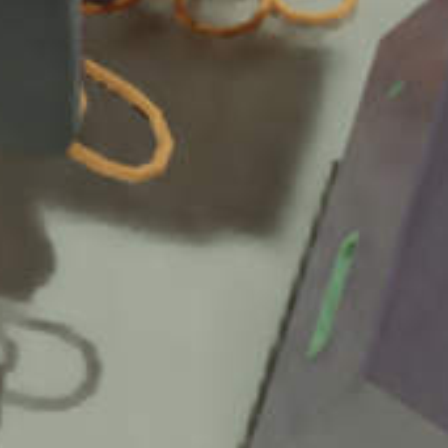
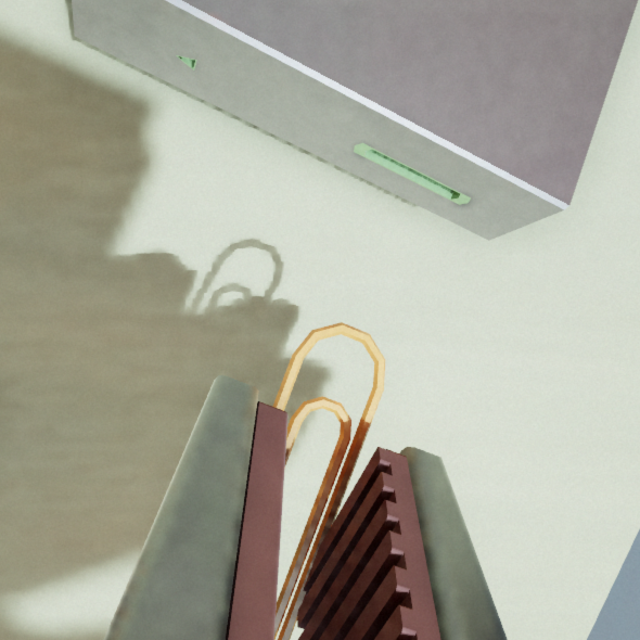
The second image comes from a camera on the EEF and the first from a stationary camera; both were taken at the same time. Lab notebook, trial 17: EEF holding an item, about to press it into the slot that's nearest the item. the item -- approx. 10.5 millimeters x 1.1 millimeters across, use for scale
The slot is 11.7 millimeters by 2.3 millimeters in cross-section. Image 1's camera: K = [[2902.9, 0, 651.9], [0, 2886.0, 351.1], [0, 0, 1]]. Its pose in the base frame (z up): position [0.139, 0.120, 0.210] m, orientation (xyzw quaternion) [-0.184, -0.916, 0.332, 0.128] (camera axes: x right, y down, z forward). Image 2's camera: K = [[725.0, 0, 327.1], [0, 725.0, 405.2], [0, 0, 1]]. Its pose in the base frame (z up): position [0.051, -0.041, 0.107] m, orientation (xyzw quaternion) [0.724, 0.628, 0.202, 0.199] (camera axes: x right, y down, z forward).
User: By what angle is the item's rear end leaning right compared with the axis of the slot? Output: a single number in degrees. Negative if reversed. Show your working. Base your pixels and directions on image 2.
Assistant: Leading end at (355, 328)
20 mm back along its center line: (287, 507)
If it were straight, that would be at (290, 510)
The difference has a component of 3.7 px left
At about 9.73 px/mm, that's 3.7 / 9.73 = 0.4 mm
Its rear end leans asin(0.4 / 20) = 1° that way, so its leading end points right
So: -1

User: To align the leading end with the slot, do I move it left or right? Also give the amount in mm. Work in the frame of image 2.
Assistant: 0.3 mm right

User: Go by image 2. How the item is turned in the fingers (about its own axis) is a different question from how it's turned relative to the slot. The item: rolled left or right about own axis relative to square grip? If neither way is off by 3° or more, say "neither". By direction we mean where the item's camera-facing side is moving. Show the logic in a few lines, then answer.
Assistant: Across its leading end, its midline runs from (323, 315) to (386, 340)
Square in the fingers, that would run from (323, 315) to (386, 340)
So it's rolled about 0°
So: neither

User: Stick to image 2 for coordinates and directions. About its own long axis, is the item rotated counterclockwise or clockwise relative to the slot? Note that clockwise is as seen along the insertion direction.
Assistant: counterclockwise

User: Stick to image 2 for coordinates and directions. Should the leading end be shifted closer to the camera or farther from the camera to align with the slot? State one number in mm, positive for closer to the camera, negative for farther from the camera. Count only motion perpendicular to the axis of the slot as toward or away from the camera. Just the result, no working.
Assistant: -1.6

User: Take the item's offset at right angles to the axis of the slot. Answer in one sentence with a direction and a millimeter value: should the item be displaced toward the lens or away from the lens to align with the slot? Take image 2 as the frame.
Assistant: It should be displaced 1.6 mm away from the lens.

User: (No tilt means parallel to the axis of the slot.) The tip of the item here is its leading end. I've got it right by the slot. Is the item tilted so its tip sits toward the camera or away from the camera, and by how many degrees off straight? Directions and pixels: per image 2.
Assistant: Tip toward the camera, 5°

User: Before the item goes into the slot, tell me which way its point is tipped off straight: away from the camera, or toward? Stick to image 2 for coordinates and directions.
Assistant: Toward
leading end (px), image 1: (168, 159)
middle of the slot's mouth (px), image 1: (333, 292)
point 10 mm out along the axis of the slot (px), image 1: (238, 229)
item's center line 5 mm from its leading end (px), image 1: (115, 128)
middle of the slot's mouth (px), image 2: (412, 175)
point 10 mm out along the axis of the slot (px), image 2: (382, 259)
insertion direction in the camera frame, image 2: [0.33, -0.94, 0.09]
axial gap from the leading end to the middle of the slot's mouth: 18.3 mm
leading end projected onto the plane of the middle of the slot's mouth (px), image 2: (412, 168)
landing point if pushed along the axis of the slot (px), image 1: (345, 279)

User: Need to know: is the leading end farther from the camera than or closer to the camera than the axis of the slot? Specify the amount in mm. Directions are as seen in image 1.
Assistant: 0.6 mm closer
